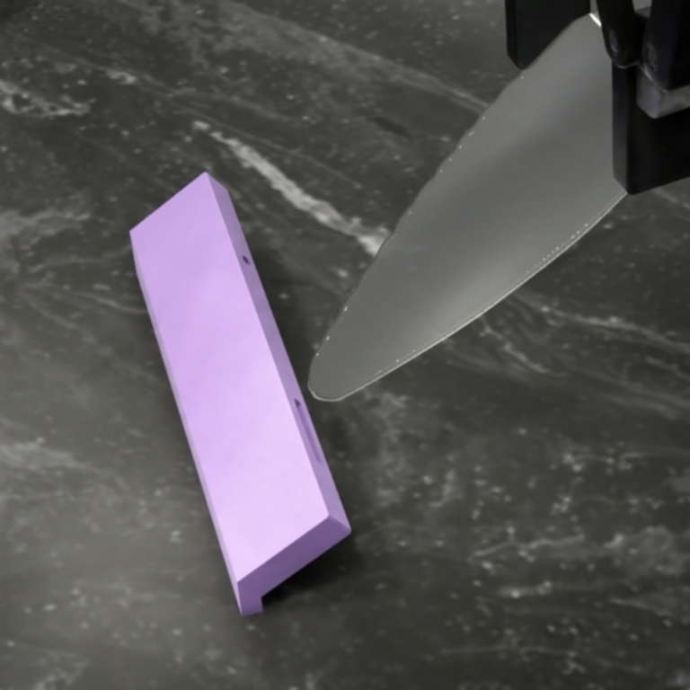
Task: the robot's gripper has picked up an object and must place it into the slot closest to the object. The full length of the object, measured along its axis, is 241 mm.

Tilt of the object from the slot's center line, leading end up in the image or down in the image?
down
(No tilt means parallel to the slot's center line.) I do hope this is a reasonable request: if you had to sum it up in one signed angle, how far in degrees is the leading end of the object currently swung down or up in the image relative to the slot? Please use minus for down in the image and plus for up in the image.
-6°
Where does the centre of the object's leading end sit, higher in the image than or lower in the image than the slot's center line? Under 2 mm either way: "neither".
higher
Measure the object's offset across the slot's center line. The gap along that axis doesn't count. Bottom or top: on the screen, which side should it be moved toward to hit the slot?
bottom
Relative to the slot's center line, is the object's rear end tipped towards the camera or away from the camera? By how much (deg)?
away, 5°
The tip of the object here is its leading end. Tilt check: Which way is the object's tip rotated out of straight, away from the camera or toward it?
The tip is rotated 5° toward the camera.
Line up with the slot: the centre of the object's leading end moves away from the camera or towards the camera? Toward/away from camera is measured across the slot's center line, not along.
towards
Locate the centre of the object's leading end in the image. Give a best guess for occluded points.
(310, 391)
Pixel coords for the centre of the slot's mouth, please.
(308, 431)
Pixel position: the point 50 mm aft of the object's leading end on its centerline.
(450, 263)
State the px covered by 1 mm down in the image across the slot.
3.8
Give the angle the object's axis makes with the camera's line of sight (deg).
78°
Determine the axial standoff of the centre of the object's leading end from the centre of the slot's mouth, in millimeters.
6.0 mm
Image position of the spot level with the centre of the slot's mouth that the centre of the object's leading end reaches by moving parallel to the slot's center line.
(292, 404)
